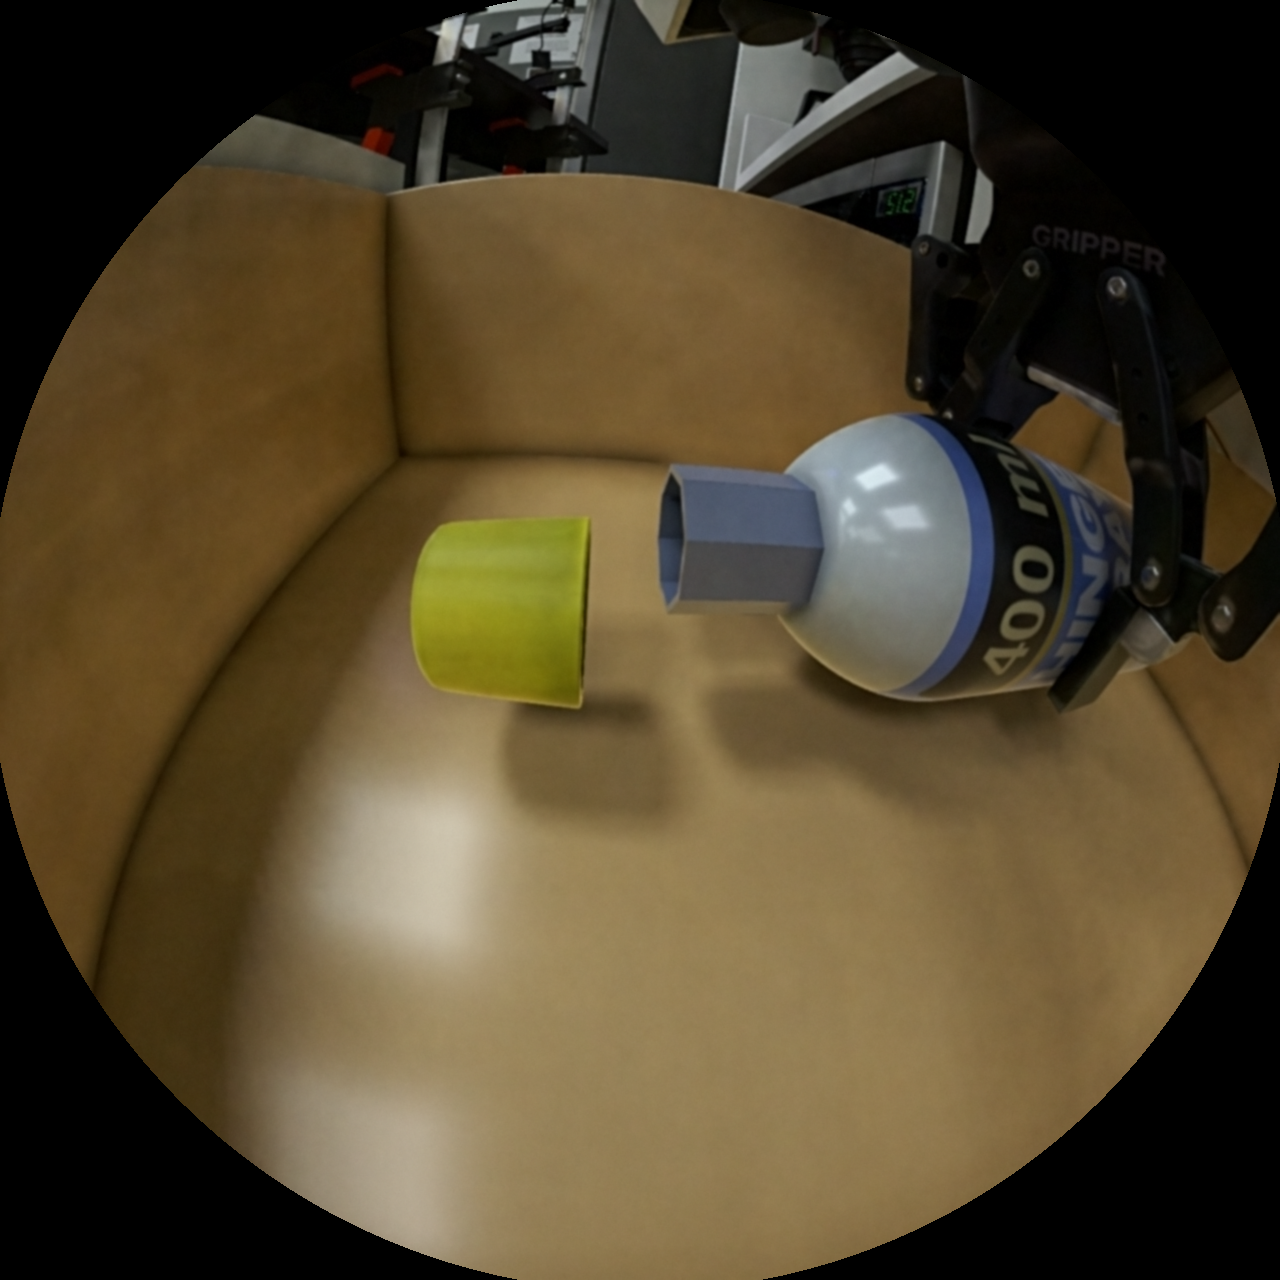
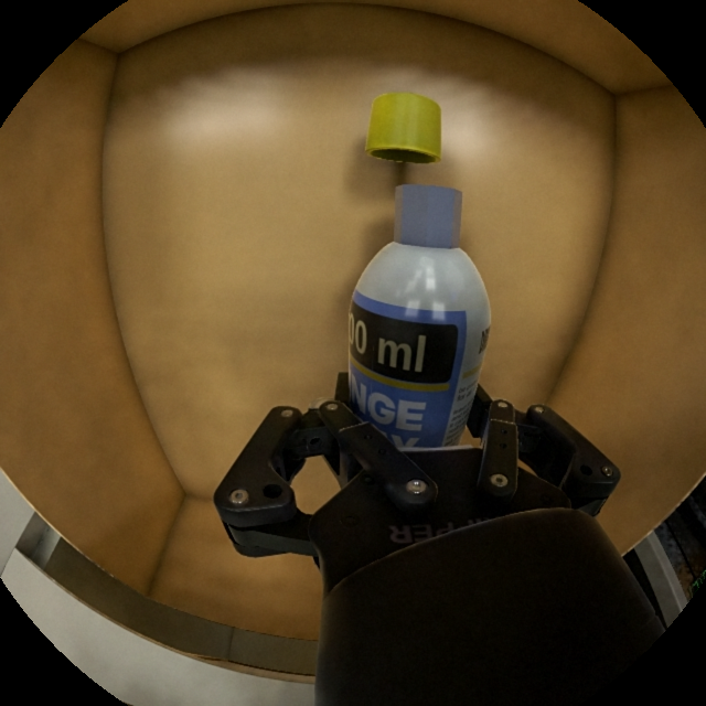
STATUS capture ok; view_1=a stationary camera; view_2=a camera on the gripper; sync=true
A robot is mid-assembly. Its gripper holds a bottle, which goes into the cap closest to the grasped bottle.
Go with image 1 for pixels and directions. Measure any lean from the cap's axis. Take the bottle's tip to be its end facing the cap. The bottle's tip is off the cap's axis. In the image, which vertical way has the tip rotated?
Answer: Down

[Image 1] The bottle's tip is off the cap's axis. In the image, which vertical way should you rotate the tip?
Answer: Up

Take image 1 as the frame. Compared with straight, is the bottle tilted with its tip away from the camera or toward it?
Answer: It's tilted with its tip toward the camera.

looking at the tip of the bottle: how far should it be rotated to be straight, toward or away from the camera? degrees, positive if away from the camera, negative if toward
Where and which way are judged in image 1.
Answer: +2°

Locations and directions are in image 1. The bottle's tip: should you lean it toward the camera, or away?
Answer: away

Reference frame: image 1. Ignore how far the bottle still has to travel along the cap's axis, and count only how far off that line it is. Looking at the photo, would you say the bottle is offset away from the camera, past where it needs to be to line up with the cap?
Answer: Yes

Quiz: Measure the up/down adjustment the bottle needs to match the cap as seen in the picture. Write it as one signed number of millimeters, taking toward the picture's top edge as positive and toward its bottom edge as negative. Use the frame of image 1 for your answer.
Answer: -14 mm

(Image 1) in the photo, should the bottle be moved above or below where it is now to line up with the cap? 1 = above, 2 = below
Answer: 2

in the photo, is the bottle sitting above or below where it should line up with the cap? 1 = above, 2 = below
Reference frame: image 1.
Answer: 1
